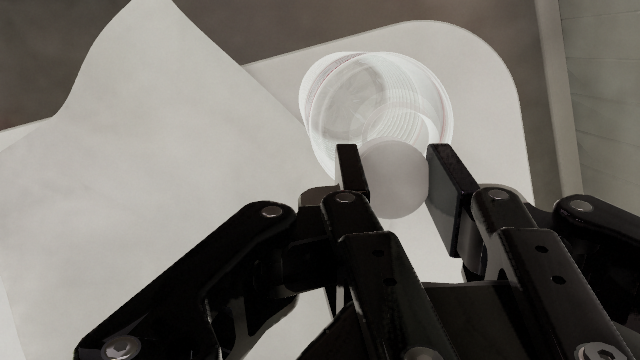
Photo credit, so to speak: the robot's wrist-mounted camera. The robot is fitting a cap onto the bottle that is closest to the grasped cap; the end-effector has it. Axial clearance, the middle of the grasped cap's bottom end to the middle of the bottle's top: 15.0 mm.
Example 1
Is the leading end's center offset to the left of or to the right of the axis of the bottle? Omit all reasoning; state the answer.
left
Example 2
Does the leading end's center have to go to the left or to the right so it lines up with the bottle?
right
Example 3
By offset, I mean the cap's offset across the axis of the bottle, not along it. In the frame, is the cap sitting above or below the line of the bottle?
Below
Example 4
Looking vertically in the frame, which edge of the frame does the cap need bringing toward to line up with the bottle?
The top edge
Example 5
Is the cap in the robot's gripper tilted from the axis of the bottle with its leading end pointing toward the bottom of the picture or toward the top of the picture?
down
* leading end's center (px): (385, 174)
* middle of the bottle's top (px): (398, 139)
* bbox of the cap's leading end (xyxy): [347, 136, 424, 212]
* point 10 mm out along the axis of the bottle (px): (405, 144)
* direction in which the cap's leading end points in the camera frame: [-0.03, -0.17, 0.99]
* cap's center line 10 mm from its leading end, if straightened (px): (392, 182)
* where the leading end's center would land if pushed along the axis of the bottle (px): (377, 165)
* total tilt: 6.0°
